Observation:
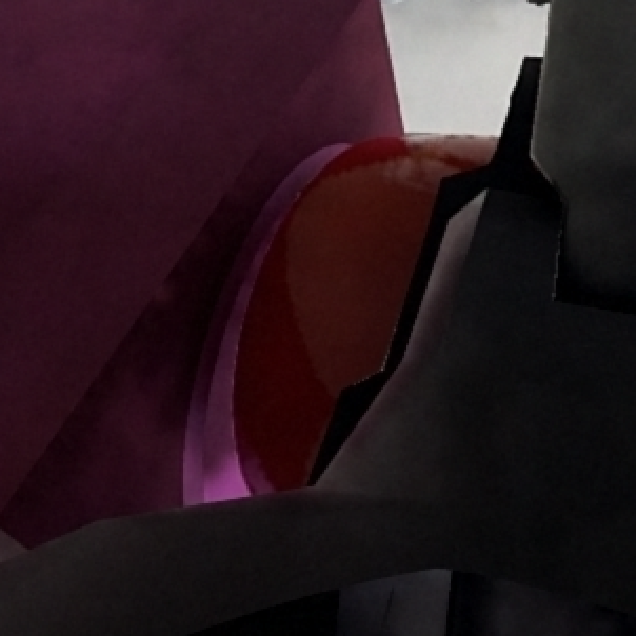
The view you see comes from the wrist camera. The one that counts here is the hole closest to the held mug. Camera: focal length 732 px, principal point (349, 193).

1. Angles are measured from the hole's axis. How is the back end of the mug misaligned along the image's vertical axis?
Tilted down
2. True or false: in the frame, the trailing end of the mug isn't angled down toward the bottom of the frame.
False
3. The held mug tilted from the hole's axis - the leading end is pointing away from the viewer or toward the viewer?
Away
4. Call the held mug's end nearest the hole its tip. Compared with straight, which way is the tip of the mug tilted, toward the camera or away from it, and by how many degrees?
Away from the camera, 8°
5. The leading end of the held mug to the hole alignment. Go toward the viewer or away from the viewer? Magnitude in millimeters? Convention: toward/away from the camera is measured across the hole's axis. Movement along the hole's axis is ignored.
7.5 mm away
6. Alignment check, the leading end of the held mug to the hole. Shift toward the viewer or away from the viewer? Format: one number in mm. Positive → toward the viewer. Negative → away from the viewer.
-7.5
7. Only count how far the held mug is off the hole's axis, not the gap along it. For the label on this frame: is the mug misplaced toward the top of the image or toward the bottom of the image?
Top
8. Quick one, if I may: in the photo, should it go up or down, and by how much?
Down, 8.2 mm
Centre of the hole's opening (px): (319, 360)
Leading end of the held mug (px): (354, 328)
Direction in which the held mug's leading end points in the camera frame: [-0.84, -0.14, 0.52]
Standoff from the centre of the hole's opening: 9.1 mm
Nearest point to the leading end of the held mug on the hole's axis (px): (357, 370)
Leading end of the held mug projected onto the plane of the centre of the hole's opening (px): (314, 318)
